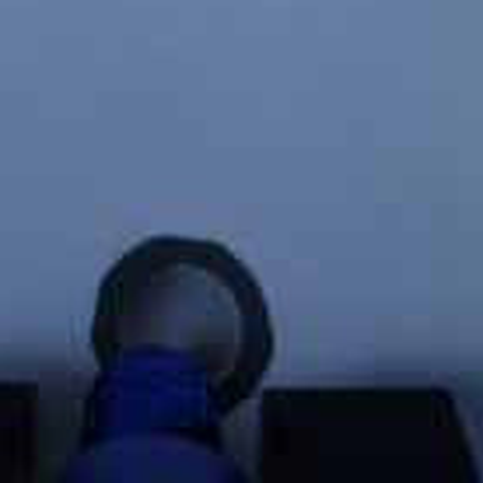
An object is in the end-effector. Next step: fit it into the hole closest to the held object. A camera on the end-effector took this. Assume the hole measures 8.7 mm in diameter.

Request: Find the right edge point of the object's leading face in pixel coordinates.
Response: (219, 410)

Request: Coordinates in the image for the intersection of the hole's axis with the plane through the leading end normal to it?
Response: (185, 335)

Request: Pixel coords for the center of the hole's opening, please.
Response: (181, 330)

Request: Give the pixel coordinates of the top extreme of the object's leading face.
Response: (151, 339)

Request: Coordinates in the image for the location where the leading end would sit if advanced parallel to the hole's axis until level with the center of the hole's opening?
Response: (151, 395)

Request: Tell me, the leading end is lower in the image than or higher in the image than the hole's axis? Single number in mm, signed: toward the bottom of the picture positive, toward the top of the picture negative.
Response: 4.3

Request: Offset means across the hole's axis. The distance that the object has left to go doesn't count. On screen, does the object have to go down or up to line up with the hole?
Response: Up

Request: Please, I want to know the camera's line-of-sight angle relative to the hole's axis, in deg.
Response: 2

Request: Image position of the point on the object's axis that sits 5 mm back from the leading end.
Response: (149, 442)

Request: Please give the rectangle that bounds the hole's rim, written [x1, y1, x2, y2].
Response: [119, 264, 242, 398]

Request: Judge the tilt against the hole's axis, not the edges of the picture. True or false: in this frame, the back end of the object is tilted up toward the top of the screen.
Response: False

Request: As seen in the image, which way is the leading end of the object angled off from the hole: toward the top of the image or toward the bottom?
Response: top

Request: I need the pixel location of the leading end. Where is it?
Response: (151, 409)
